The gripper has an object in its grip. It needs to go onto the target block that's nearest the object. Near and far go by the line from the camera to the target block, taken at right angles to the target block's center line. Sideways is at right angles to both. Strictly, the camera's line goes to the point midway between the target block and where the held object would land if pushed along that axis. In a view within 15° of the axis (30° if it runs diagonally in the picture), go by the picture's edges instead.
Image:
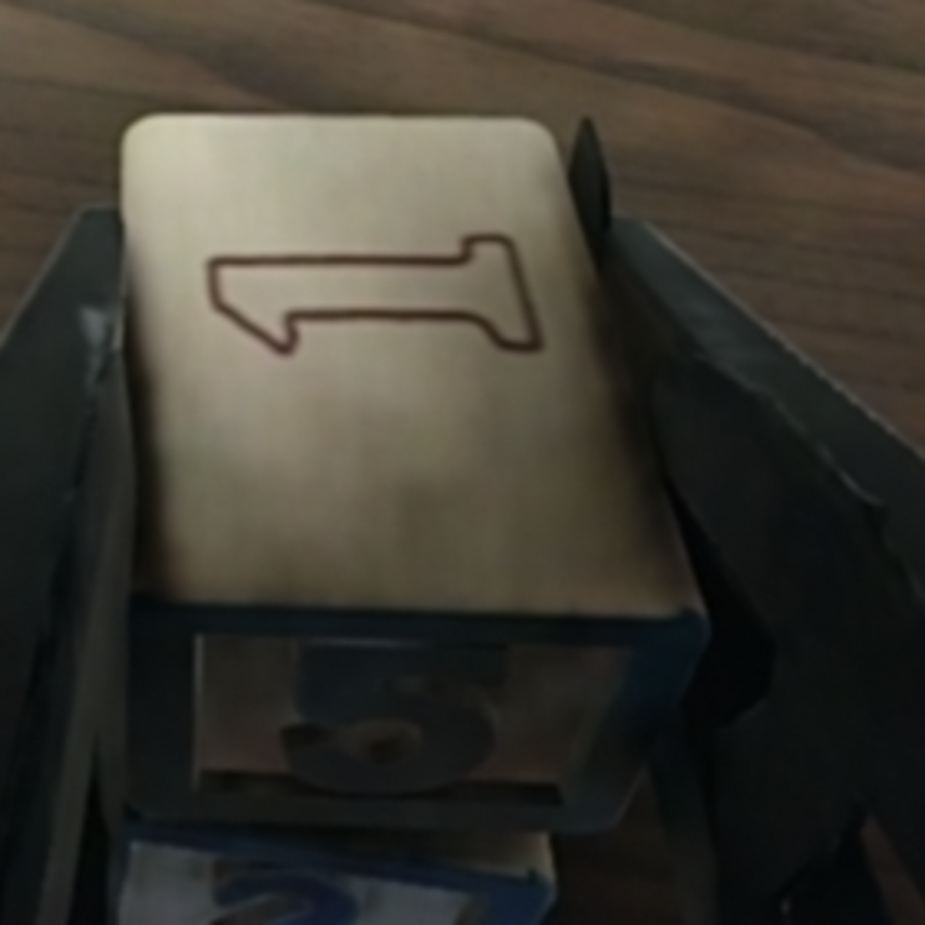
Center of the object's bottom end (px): [336, 557]
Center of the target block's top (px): [319, 582]
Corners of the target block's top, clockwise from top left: [141, 356], [476, 404], [559, 888], [112, 817]
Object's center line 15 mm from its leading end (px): [351, 449]
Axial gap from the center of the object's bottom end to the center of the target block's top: 3.7 mm
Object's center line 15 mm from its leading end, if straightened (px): [376, 441]
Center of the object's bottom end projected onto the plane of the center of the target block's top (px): [328, 583]
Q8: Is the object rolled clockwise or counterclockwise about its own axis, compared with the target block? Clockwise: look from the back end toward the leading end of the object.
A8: Counterclockwise
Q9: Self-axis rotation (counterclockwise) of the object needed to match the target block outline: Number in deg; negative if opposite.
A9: -3
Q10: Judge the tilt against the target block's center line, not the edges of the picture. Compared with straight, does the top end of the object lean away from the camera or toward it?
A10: toward
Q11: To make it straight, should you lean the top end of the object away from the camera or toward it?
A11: away
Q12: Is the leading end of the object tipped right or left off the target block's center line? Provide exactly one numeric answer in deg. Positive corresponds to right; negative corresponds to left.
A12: +5
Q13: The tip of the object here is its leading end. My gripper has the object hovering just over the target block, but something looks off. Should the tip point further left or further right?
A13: Further left.
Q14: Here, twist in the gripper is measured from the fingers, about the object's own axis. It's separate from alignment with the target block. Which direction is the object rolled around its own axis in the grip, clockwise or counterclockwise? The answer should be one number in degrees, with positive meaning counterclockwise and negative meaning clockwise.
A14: +2
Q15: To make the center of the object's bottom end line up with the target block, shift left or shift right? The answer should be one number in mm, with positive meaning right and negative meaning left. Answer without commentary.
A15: -0.6
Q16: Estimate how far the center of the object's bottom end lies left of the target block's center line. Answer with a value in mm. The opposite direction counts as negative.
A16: -0.6
